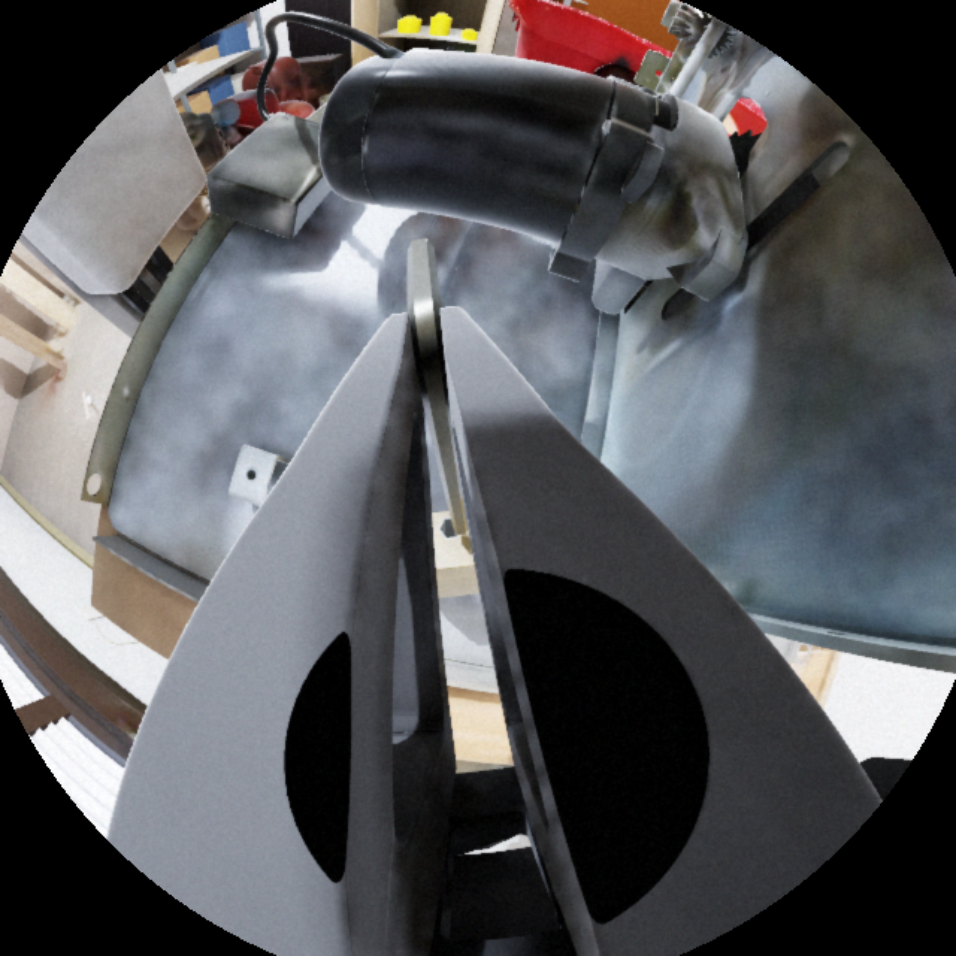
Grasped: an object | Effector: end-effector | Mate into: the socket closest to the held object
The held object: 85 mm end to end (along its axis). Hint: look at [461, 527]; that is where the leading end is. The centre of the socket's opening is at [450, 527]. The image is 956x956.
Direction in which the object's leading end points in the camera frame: [0.02, 0.47, 0.88]
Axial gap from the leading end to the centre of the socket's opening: 7.2 mm
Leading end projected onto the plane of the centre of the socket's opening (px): [460, 535]
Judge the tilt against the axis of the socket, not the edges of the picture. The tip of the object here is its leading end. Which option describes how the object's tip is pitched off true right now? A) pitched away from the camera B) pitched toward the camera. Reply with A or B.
A
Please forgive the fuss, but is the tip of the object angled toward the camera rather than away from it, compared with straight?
No
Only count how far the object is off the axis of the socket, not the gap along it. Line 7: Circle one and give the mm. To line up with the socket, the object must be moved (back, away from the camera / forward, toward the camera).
Back, away from the camera, 3.1 mm
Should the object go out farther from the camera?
Yes
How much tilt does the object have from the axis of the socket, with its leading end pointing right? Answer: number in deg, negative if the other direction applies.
5
